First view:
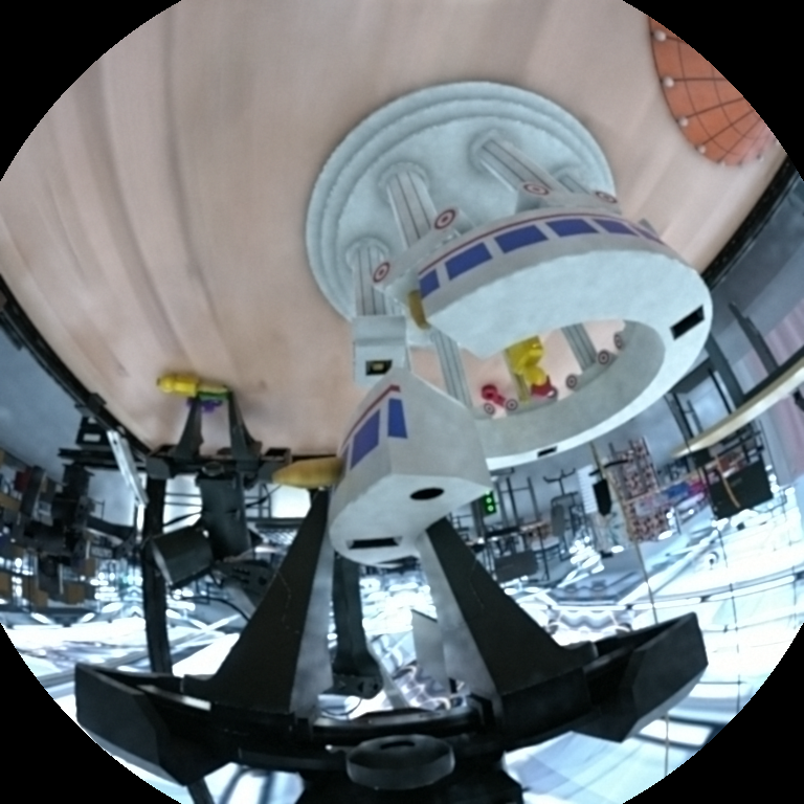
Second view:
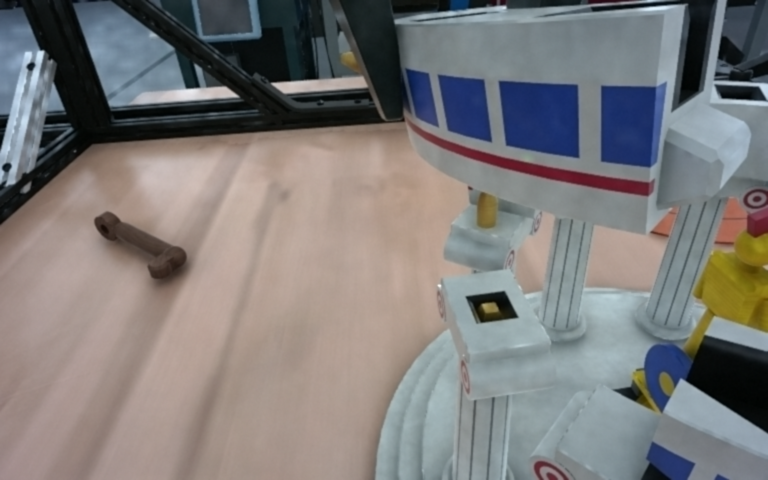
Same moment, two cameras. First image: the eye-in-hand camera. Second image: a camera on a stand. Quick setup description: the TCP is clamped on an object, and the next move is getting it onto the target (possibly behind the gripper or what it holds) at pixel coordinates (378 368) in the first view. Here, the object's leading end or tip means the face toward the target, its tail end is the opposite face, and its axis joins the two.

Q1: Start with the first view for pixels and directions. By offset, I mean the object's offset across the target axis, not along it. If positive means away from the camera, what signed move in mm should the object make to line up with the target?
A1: +2 mm
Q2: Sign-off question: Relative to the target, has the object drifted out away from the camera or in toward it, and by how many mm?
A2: In toward the camera, 2 mm
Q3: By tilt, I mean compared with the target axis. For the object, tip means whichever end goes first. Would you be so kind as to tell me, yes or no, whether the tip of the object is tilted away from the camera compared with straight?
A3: Yes
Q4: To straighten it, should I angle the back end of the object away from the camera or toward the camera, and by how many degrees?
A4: Away from the camera, 9 degrees
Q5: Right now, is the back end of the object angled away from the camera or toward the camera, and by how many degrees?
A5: Toward the camera, 9 degrees
